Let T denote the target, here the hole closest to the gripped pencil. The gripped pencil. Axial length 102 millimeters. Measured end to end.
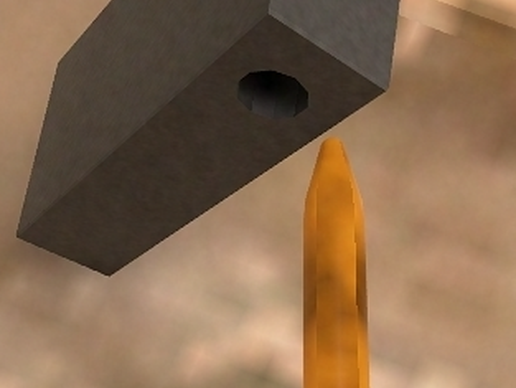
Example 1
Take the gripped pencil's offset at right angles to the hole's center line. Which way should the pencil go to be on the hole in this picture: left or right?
left

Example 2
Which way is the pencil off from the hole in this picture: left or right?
right

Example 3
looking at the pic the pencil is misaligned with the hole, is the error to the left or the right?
to the right

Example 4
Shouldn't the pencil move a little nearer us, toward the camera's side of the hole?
No

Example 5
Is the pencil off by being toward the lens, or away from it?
Toward the lens, 2.8 mm.

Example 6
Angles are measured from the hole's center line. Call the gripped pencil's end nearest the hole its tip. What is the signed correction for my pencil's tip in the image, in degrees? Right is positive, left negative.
7°

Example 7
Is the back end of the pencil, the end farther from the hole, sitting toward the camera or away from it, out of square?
Toward the camera

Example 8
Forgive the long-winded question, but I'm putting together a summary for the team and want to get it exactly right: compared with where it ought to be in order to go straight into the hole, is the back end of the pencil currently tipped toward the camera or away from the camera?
Toward
